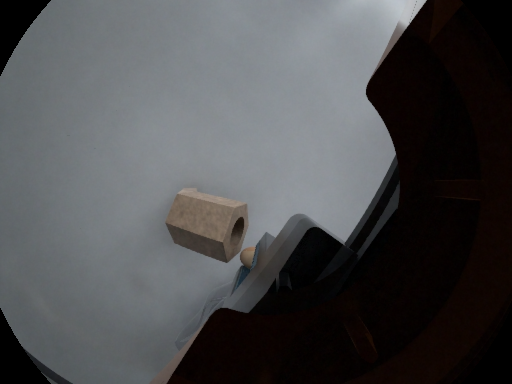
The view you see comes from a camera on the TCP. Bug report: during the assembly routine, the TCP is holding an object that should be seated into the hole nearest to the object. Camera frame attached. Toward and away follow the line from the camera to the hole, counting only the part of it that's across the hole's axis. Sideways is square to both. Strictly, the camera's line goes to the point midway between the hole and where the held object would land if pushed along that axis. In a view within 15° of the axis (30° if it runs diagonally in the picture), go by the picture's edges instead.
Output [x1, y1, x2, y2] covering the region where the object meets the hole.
[190, 190, 290, 290]
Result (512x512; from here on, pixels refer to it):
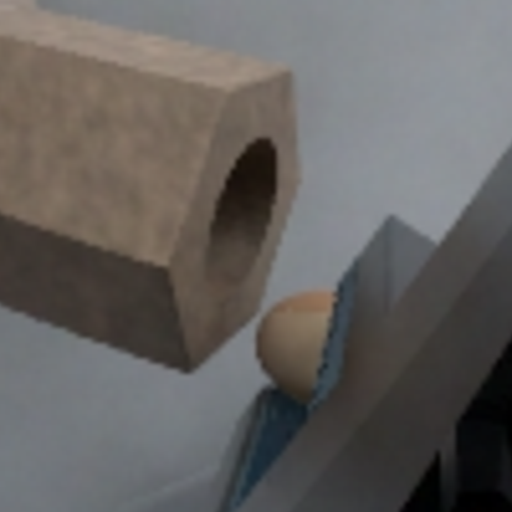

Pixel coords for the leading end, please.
(259, 327)

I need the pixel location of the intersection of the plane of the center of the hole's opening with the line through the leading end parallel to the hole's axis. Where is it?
(234, 320)

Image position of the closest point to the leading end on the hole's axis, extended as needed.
(270, 224)

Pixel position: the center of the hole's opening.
(244, 217)

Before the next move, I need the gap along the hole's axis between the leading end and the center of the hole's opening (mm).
3.0 mm

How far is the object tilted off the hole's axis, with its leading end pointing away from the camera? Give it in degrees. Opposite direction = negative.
+2

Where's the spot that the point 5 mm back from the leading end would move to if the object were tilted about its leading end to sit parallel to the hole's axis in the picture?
(303, 340)

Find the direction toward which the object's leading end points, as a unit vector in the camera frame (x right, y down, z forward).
[-0.93, -0.18, 0.33]

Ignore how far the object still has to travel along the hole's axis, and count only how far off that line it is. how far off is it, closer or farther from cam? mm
farther, 6.2 mm

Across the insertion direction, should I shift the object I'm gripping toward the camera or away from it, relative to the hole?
I should shift it toward the camera.

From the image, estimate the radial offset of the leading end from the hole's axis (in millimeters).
12.4 mm
